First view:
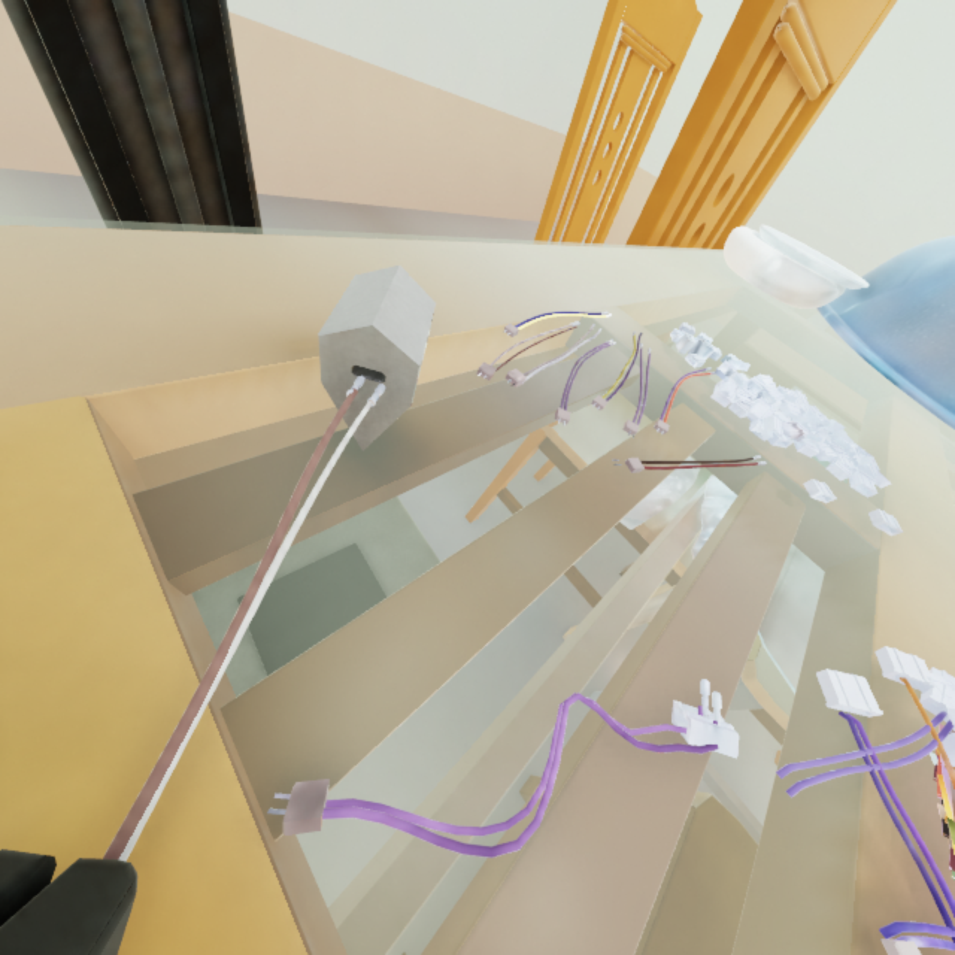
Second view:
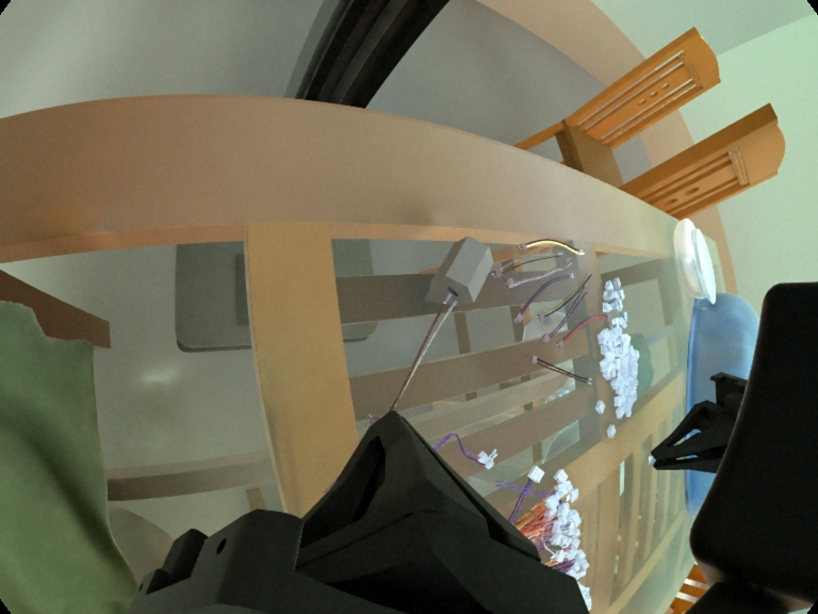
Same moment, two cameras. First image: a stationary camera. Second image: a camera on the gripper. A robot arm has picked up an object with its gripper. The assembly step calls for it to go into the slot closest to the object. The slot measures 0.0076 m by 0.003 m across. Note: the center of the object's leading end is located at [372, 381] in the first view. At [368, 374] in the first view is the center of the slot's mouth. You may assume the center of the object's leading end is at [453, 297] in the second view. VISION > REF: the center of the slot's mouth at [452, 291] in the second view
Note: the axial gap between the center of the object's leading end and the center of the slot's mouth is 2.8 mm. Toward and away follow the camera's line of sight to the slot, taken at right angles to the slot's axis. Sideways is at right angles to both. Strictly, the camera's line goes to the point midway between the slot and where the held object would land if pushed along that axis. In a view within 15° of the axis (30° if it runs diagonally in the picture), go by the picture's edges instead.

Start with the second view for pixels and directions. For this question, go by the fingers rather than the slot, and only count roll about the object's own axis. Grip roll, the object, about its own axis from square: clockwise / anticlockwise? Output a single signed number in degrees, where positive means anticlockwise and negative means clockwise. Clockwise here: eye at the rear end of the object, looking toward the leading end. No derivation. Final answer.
0

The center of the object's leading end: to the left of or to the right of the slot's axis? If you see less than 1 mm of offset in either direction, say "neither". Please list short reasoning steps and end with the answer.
Leading end at [453, 297], slot at [452, 291]
Gap along the axis ≈ 2.8 mm
Pushed straight in, it lands at [455, 293]
Its miss has a component of 3.0 px to the right
Scale that way ≈ 1.93 px/mm
Offset = 3.0 / 1.93 = 1.6 mm
Final answer: Right

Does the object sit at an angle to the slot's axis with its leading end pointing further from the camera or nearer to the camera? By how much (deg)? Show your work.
Leading end at [453, 297]
50 mm back along its center line: [408, 376]
If it were straight, that would be at [407, 380]
The difference has a component of 3.7 px nearer to the camera
At about 0.56 px/mm, that's 3.7 / 0.56 = 6.6 mm
Its rear end leans asin(6.6 / 50) = 8° that way, so its leading end points further from the camera
Final answer: Further, 8°

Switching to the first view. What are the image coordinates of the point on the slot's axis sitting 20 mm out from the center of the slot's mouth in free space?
[343, 437]

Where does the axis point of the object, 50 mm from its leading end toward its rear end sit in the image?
[246, 596]

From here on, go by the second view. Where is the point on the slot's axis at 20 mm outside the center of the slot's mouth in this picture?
[435, 322]

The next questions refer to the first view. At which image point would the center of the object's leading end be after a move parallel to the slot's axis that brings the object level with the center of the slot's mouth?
[375, 374]

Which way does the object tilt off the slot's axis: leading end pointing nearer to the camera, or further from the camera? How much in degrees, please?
Further, 6°

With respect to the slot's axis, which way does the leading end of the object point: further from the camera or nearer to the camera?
Further
